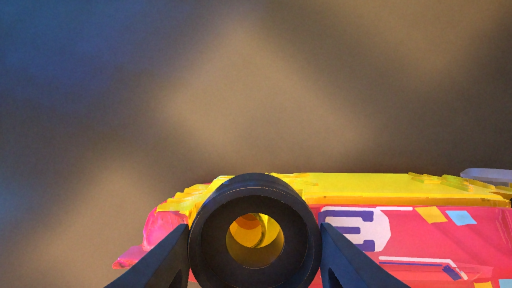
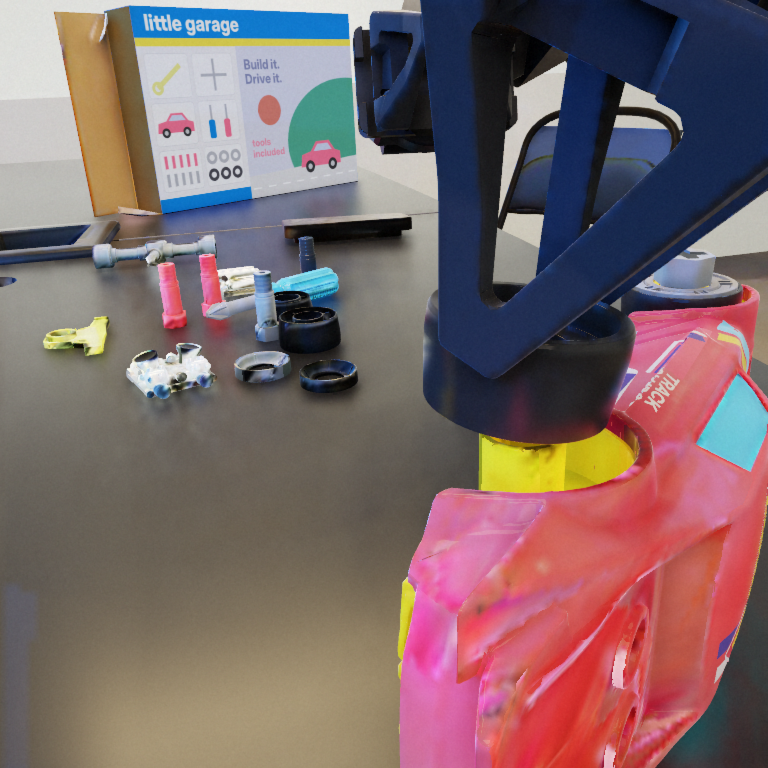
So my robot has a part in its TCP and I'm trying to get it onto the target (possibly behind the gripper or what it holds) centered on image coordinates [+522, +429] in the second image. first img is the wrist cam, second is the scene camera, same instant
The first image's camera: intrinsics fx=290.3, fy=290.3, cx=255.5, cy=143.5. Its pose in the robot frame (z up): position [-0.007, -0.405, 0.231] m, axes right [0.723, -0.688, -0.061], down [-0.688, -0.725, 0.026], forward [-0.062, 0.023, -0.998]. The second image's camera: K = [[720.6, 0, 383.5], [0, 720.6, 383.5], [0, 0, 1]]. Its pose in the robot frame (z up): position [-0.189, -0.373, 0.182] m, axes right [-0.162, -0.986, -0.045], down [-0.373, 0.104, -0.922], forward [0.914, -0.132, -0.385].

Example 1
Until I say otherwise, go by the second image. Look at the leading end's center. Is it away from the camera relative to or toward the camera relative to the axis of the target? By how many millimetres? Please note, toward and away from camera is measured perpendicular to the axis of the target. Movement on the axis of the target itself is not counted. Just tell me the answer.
away, 6.7 mm

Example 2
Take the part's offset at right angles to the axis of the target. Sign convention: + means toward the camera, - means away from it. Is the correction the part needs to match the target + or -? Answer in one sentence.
The correction is +.

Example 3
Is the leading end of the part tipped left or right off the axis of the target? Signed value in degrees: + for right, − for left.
-8

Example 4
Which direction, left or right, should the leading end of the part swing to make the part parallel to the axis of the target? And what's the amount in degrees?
right, 8°

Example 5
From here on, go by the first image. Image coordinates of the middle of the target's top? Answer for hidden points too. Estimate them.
(243, 231)

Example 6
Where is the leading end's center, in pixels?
(254, 223)

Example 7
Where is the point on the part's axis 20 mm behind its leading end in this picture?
(254, 247)

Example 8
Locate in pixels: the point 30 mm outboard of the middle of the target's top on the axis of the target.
(233, 260)

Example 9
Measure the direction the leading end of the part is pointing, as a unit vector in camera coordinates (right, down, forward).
[-0.01, -0.15, 0.99]

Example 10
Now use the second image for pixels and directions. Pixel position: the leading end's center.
(514, 400)

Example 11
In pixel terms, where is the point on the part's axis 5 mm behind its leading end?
(517, 381)

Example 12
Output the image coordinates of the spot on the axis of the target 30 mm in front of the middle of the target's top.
(526, 305)

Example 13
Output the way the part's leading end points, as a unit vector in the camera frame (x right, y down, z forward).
[-0.09, 0.91, 0.40]

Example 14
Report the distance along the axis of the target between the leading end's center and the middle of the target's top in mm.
4.3 mm

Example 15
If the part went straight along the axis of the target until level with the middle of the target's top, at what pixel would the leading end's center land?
(513, 417)

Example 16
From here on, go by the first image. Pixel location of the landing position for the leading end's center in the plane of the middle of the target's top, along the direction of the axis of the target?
(255, 220)
